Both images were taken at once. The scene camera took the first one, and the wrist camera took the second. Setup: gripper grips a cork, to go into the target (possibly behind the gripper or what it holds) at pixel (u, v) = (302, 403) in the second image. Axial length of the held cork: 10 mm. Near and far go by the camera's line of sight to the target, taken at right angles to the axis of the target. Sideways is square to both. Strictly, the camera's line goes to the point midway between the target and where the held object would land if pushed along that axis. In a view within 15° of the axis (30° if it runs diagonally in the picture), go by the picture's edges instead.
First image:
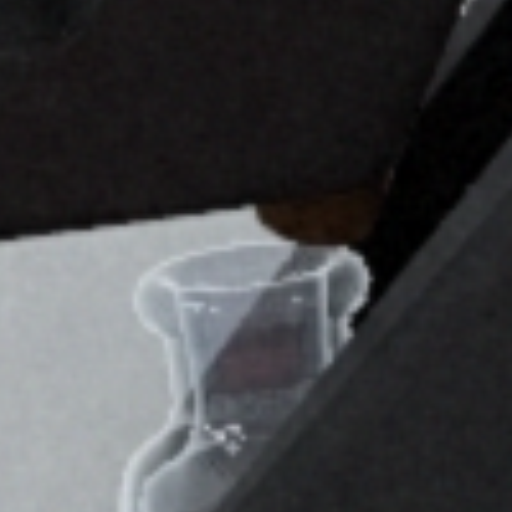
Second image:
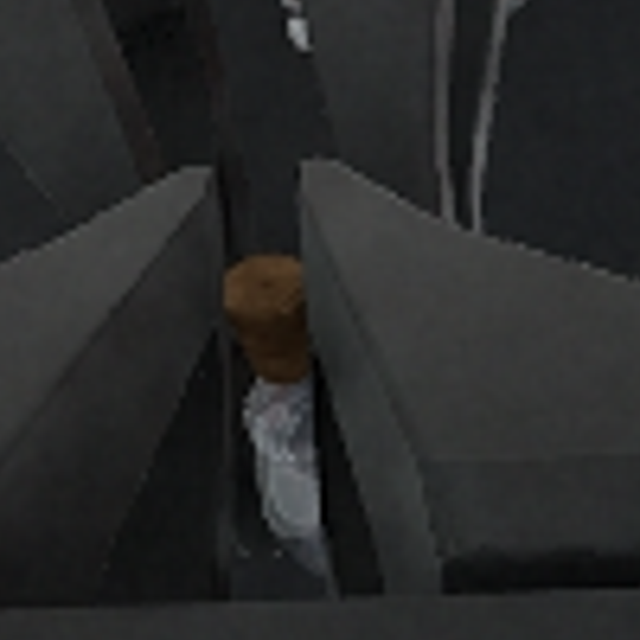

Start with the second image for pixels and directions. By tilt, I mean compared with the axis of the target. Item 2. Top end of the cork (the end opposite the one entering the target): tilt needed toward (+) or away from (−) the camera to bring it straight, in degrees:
10°

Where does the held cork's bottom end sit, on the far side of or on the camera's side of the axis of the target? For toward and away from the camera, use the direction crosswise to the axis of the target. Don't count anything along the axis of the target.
far side
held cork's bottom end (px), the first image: (311, 234)
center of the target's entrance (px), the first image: (247, 267)
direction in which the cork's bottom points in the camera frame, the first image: [-0.07, 0.94, 0.32]
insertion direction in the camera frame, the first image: [0.14, 0.97, 0.19]
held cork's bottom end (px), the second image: (289, 367)
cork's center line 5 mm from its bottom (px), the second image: (275, 325)
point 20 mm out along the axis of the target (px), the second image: (217, 278)
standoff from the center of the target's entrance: 1 mm
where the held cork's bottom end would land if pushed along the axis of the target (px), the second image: (293, 373)
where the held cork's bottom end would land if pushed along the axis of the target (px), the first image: (313, 257)
